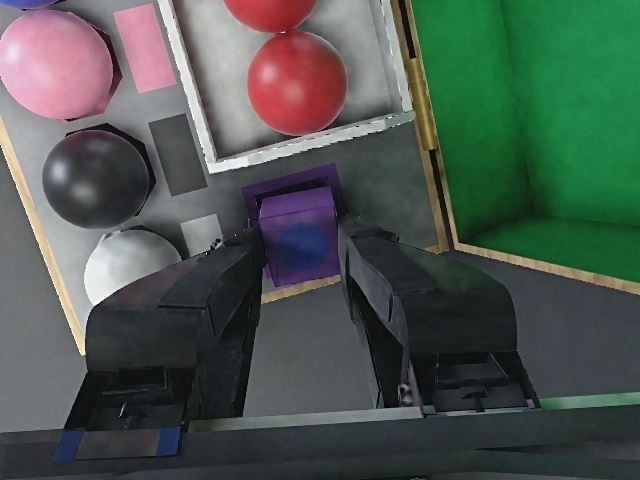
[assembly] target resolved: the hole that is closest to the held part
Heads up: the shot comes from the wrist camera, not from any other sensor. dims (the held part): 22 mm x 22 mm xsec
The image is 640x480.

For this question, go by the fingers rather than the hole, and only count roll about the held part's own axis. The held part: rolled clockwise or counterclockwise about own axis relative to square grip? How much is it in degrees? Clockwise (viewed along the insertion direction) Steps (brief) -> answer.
Across its leading end, its midline runs from (269, 230) to (335, 217)
Square in the fingers, that would run from (268, 225) to (336, 222)
So it's rolled about 8° counterclockwise
Answer: Counterclockwise, 8°

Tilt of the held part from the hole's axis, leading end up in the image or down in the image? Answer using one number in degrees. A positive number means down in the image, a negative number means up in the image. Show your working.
Leading end at (302, 223)
20 mm back along its center line: (303, 245)
If it were straight, that would be at (309, 235)
The difference has a component of 9.5 px down in the image
At about 3.37 px/mm, that's 9.5 / 3.37 = 2.8 mm
Its rear end leans asin(2.8 / 20) = 8° that way, so its leading end points up in the image
Answer: -8

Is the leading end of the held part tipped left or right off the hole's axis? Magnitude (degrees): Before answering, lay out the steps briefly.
Leading end at (302, 223)
20 mm back along its center line: (303, 245)
If it were straight, that would be at (309, 235)
The difference has a component of 6.3 px left
At about 3.42 px/mm, that's 6.3 / 3.42 = 1.8 mm
Its rear end leans asin(1.8 / 20) = 5° that way, so its leading end points right
Answer: Right, 5°

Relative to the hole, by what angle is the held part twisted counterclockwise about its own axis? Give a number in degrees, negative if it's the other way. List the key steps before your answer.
Across its leading end, its midline runs from (269, 230) to (335, 217)
Matched to the hole, that would run from (269, 231) to (335, 216)
So it's rolled about 2° clockwise
Answer: -2

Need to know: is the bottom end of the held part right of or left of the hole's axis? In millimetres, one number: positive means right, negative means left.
0.2
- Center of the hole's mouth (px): (300, 221)
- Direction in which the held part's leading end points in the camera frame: [-0.04, -0.34, 0.94]
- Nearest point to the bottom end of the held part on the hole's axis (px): (301, 224)
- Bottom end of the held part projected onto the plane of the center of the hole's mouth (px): (301, 221)
